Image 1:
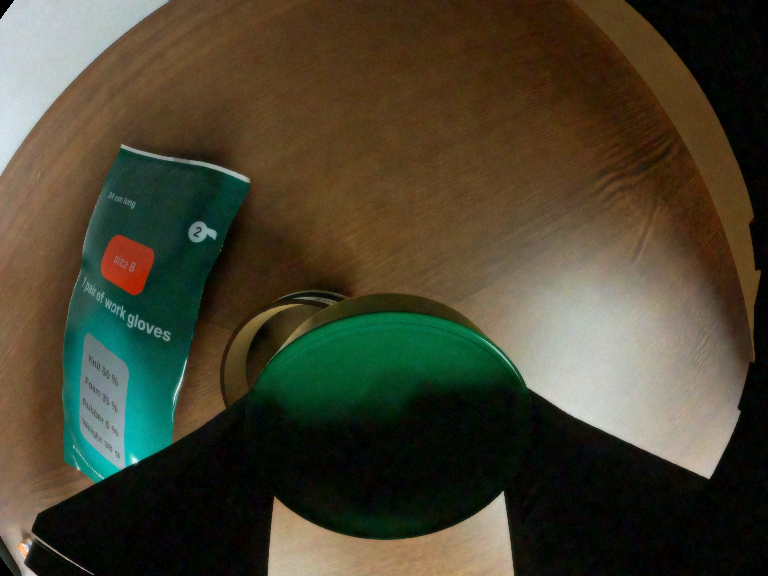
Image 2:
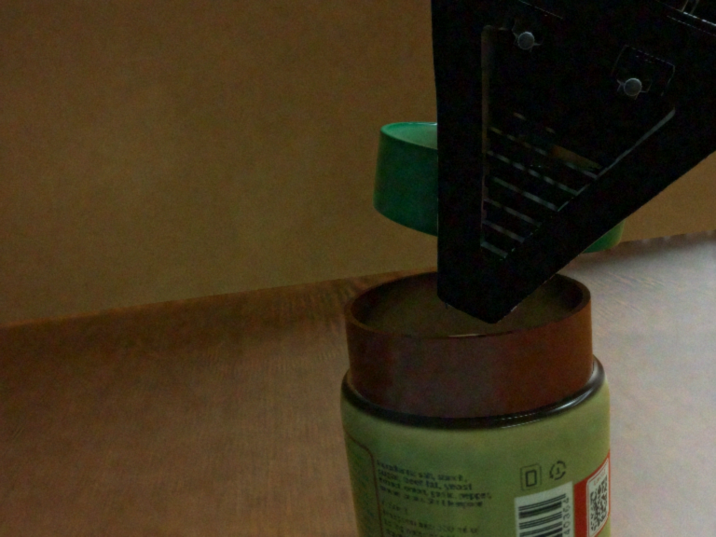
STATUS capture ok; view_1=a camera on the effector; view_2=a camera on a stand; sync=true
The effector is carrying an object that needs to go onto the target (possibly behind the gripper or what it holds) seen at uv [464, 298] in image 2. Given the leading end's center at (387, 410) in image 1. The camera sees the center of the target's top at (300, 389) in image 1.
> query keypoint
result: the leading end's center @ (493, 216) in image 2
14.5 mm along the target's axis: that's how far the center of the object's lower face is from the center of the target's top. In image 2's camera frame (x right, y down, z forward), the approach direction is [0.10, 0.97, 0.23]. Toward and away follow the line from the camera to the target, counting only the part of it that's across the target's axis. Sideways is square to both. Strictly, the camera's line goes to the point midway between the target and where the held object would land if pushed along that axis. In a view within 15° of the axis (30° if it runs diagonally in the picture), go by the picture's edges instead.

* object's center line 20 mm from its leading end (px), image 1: (390, 457)
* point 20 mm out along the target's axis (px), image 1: (281, 408)
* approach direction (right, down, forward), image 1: [0.00, 0.04, 1.00]
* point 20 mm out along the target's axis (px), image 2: (458, 217)
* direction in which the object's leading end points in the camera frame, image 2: [-0.11, 0.95, 0.31]
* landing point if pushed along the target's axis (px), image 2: (496, 268)
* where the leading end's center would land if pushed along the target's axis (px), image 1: (387, 395)

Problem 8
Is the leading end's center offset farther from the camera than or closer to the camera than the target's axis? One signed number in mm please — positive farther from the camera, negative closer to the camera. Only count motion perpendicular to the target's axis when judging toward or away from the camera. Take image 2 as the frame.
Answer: 27

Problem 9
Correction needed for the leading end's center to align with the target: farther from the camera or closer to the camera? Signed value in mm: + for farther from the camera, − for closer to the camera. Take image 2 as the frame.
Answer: -27

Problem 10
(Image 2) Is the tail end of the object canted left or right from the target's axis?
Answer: right

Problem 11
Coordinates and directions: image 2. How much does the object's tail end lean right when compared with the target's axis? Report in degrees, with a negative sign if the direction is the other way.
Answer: 13

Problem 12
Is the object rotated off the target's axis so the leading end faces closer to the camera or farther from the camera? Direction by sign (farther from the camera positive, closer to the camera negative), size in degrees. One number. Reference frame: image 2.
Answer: 3

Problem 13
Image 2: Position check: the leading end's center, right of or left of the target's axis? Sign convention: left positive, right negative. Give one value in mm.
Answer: -9

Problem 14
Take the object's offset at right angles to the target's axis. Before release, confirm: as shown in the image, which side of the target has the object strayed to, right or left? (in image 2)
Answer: Right
